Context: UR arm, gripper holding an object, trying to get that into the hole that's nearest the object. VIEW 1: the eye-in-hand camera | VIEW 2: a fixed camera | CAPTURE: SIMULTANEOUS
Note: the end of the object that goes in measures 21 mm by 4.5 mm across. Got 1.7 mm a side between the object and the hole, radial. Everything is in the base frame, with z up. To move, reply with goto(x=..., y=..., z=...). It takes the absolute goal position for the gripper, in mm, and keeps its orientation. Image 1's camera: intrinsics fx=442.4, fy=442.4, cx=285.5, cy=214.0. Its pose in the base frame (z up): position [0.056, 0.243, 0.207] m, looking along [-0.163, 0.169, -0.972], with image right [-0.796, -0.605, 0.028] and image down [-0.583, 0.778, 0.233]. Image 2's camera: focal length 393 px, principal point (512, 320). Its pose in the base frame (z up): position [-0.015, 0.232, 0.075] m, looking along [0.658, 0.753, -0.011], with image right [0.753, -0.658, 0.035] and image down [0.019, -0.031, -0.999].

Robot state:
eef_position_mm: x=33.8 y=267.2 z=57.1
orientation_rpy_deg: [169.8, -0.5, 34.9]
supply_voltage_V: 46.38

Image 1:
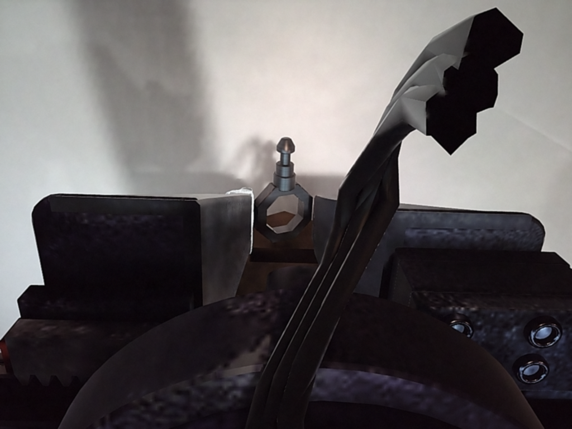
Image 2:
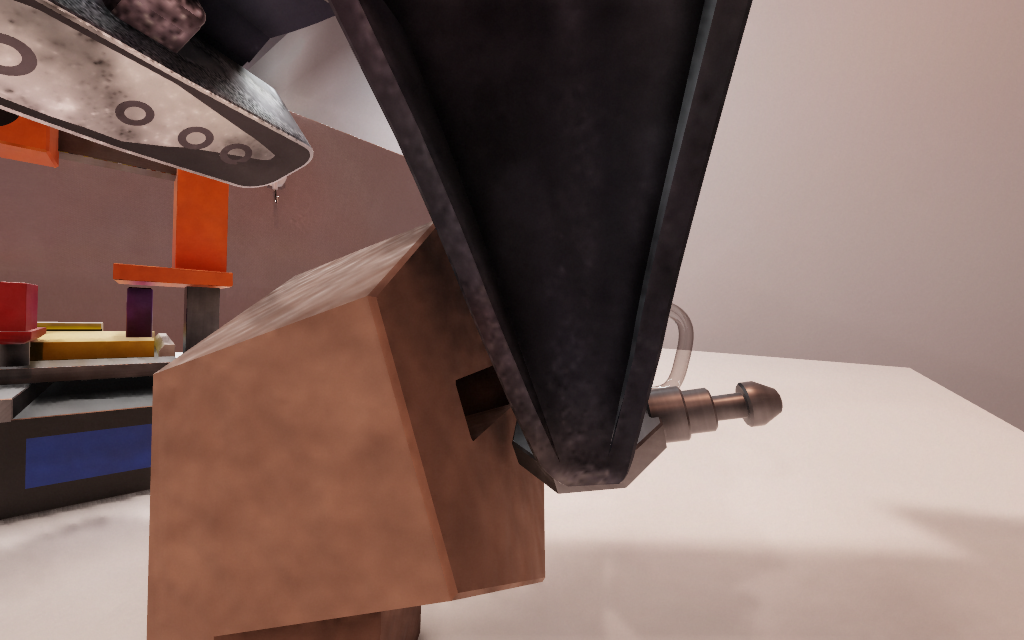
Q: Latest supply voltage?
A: 46.38 V
